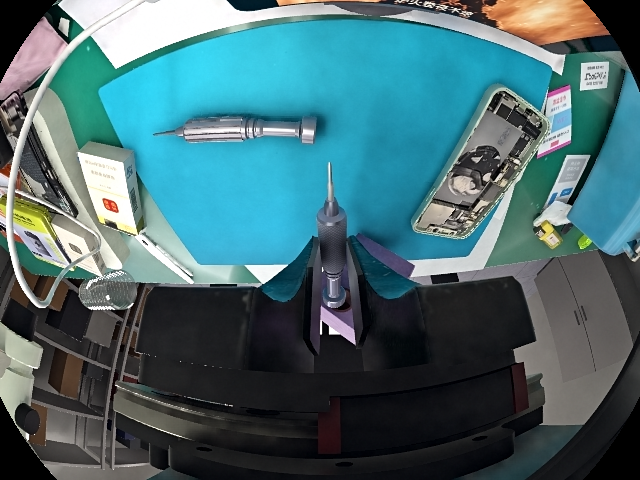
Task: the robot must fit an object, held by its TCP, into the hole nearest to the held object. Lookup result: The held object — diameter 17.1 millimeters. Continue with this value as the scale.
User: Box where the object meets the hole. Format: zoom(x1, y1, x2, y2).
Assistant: zoom(300, 230, 400, 330)
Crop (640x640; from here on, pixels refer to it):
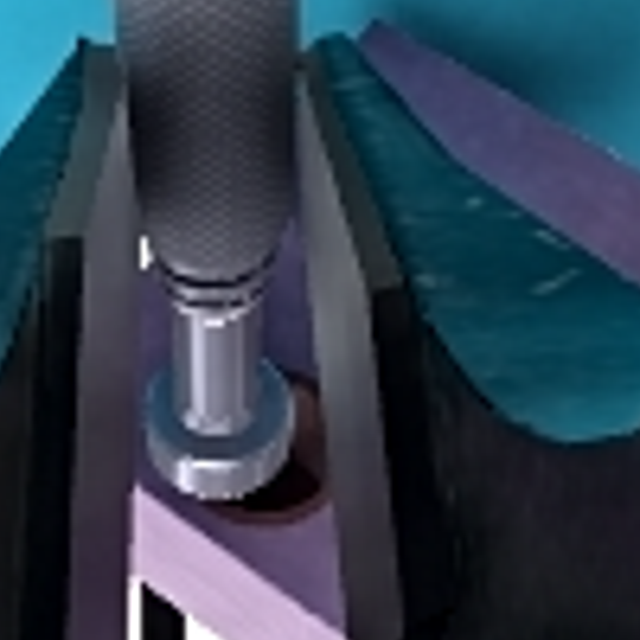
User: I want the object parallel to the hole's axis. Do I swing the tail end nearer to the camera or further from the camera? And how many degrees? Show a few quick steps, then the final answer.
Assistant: Leading end at (219, 439)
50 mm back along its center line: (211, 168)
If it were straight, that would be at (214, 218)
The difference has a component of 52.4 px further from the camera
At about 8.91 px/mm, that's 52.4 / 8.91 = 5.9 mm
Its tail end leans asin(5.9 / 50) = 7° that way, so its leading end points nearer to the camera
=> Nearer, 7°
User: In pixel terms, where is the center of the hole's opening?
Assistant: (265, 445)
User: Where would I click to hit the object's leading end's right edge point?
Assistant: (290, 439)
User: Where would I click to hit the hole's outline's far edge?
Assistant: (265, 379)
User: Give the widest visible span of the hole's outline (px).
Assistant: 146 px
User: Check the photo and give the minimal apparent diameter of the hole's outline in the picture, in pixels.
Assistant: 132 px
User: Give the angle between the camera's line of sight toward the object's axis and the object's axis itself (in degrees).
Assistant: 31°
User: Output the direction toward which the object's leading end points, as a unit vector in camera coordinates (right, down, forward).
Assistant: [0.06, 0.70, 0.71]
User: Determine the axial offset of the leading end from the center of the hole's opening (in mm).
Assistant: 2.5 mm
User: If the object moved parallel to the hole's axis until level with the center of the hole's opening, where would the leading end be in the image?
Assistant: (219, 447)
